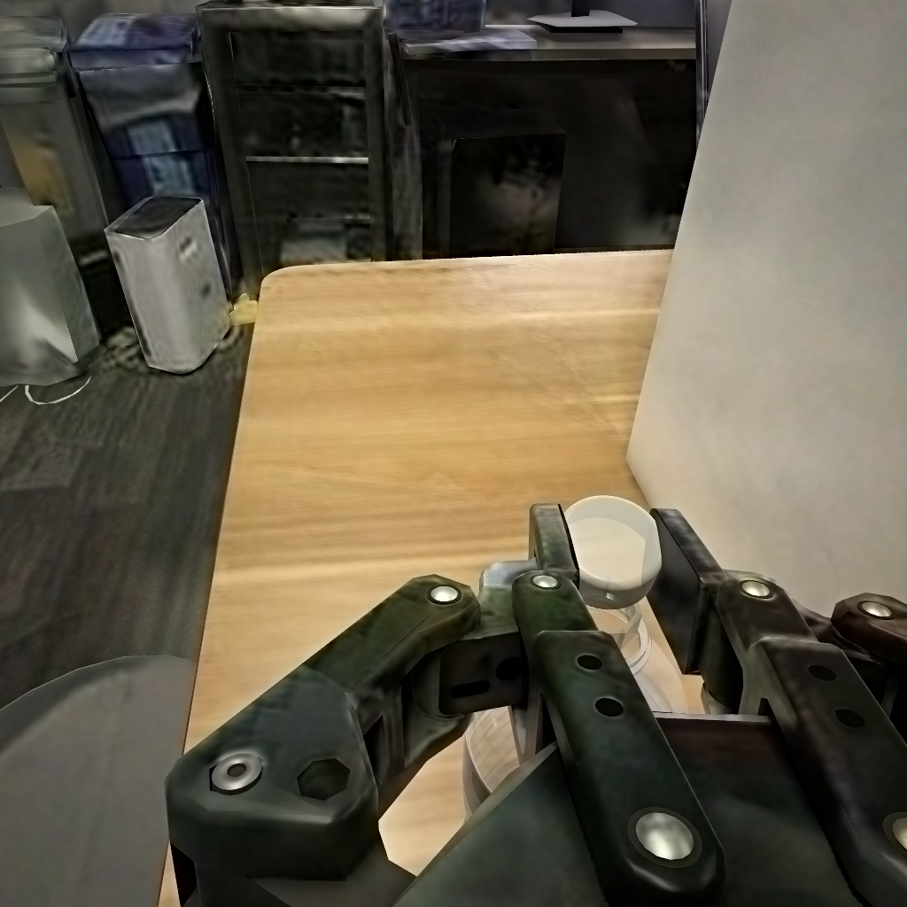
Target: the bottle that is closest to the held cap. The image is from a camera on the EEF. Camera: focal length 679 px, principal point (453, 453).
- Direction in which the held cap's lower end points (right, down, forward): [0.01, 0.62, 0.79]
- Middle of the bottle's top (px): (602, 602)
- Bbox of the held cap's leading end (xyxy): [551, 517, 655, 609]
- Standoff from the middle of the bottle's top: 0.015 m
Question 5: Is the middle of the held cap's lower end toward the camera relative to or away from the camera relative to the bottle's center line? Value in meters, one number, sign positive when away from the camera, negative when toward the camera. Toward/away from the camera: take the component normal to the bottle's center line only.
0.000
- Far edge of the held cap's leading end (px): (613, 520)
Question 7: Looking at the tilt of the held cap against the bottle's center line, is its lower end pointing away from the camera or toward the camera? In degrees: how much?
13 degrees away
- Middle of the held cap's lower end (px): (602, 561)
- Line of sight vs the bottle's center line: 41 degrees
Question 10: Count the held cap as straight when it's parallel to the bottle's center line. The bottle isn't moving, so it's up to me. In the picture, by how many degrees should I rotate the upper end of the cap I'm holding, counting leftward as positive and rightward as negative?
3°
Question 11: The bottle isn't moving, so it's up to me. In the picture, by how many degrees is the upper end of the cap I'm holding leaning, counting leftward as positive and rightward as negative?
-3°
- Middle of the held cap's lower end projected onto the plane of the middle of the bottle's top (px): (593, 600)
